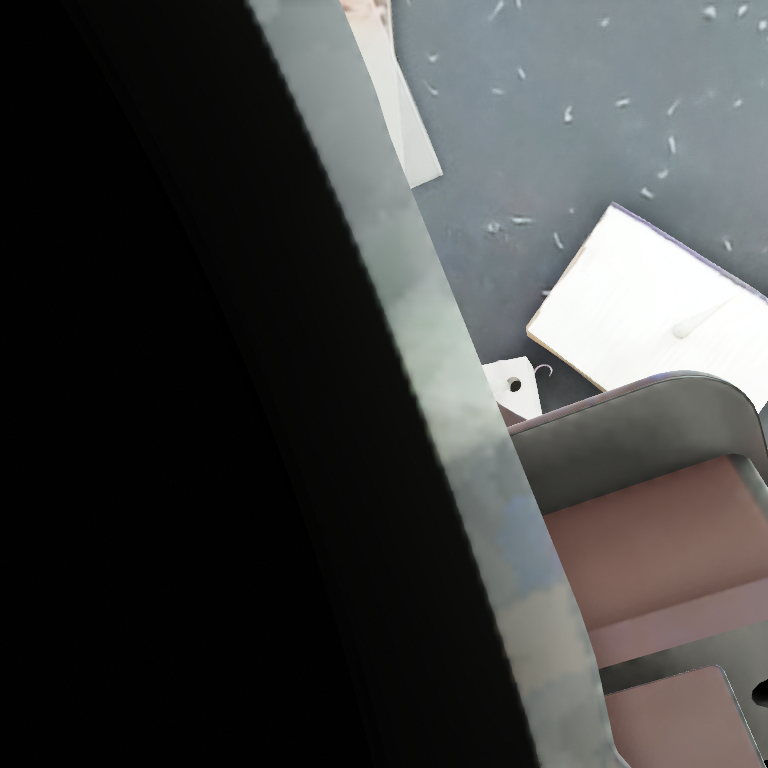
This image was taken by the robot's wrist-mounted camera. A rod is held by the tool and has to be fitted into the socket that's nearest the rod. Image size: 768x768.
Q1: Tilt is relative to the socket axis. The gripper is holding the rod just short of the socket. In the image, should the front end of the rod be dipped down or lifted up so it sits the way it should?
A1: down

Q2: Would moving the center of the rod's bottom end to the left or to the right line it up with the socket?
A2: Right

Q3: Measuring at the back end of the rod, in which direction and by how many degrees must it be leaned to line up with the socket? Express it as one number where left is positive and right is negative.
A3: +2°
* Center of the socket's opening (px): (513, 384)
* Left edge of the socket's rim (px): (505, 384)
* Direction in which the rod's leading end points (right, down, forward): [0.21, -0.02, 0.98]
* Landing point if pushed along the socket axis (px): (503, 385)
